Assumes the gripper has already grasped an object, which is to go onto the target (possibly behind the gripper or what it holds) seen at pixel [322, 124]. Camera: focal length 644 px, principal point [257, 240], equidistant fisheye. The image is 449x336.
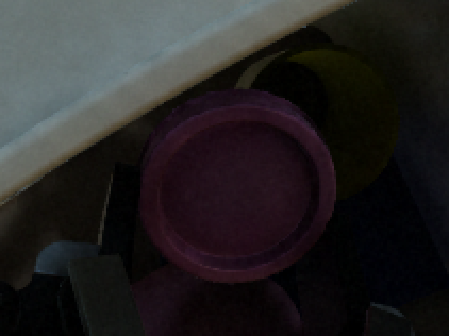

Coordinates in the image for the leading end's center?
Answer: [234, 183]

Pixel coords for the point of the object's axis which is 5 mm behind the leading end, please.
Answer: [237, 192]

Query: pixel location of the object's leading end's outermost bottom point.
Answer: [232, 269]

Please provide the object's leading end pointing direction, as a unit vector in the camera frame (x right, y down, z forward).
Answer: [-0.16, -0.48, 0.86]

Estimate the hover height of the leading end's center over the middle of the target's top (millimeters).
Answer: 14.9 mm

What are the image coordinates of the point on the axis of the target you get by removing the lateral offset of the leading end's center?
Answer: [337, 132]

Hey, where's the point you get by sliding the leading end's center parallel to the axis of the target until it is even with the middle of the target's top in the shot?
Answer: [227, 172]

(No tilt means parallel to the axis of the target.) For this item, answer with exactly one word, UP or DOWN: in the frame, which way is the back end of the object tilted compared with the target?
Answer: DOWN

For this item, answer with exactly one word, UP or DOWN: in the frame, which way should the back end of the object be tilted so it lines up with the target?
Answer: UP

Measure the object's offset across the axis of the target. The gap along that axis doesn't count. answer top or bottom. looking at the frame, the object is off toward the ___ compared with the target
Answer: bottom
